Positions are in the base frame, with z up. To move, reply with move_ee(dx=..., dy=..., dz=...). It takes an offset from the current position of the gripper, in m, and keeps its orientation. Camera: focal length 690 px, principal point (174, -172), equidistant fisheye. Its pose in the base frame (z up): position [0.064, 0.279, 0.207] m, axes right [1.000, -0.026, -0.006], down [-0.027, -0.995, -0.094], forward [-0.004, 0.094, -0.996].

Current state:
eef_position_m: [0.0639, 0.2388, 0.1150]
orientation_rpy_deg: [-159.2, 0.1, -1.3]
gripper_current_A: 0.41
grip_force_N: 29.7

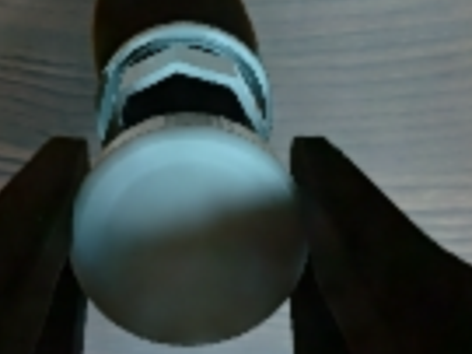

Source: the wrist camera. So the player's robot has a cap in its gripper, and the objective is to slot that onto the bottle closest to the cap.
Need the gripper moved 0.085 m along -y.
move_ee(dx=0.0000, dy=-0.0850, dz=0.0000)

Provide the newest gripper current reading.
0.41 A
